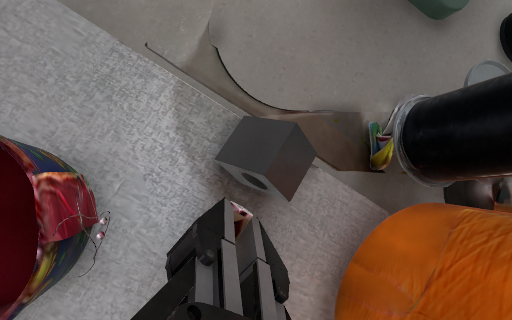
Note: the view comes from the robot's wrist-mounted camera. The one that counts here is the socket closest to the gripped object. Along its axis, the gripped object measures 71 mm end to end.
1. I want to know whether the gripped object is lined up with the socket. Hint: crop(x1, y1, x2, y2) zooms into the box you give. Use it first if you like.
crop(210, 140, 310, 240)
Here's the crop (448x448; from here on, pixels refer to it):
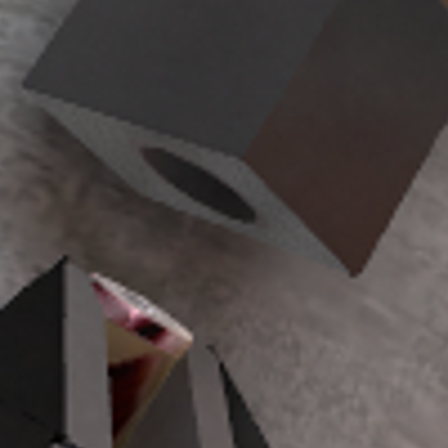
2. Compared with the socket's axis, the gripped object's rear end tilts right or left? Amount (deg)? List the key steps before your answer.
Leading end at (140, 302)
10 mm back along its center line: (101, 365)
If it were straight, that would be at (101, 365)
The difference has a component of 0.1 px left
At about 7.38 px/mm, that's 0.1 / 7.38 = 0.0 mm
Its rear end leans asin(0.0 / 10) = 0° that way
So: 0°
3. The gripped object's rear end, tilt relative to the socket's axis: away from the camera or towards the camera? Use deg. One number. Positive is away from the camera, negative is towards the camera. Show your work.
If it were straight, the gripped object would be seen about 83° from end-on
It's seen about 95° from end-on
Its rear end leans 95 - 83 = 12° away from the camera, so its leading end points towards the camera
So: 12
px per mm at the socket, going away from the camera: 1.5
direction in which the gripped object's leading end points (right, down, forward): [0.53, -0.85, 0.08]
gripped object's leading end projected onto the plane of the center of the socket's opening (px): (211, 186)
